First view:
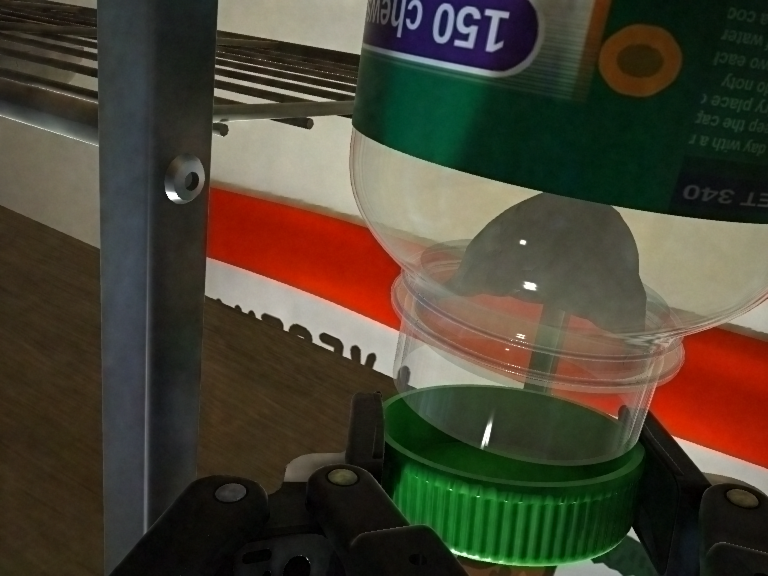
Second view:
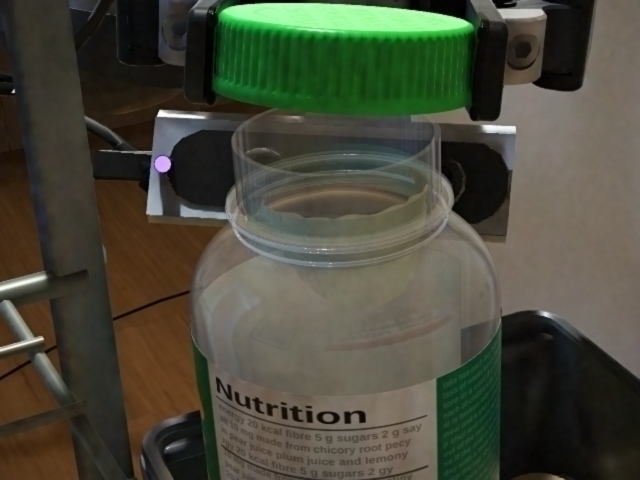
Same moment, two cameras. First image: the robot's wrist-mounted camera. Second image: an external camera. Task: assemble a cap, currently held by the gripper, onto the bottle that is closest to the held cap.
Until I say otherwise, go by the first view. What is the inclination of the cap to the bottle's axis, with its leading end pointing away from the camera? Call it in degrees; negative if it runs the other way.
10
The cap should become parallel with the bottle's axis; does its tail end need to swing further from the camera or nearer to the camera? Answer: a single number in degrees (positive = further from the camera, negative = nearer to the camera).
10
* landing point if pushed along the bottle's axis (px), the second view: (344, 147)
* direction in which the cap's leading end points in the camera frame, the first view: [0.06, -0.98, -0.18]
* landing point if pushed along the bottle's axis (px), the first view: (518, 371)
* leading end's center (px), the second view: (341, 91)
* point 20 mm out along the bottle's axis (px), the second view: (331, 52)
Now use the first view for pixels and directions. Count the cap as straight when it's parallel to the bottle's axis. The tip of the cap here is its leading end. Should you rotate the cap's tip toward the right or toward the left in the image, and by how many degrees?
Toward the right, 8°
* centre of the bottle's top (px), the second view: (335, 133)
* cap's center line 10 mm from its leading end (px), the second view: (344, 46)
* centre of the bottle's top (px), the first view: (513, 391)
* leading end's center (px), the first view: (504, 426)
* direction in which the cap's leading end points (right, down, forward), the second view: [-0.05, 0.96, 0.28]
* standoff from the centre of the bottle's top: 13.9 mm
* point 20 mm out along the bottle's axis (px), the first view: (493, 472)
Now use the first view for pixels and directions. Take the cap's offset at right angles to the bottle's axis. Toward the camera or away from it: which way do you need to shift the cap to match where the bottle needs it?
Toward
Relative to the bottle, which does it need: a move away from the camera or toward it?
toward
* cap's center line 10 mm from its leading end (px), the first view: (500, 468)
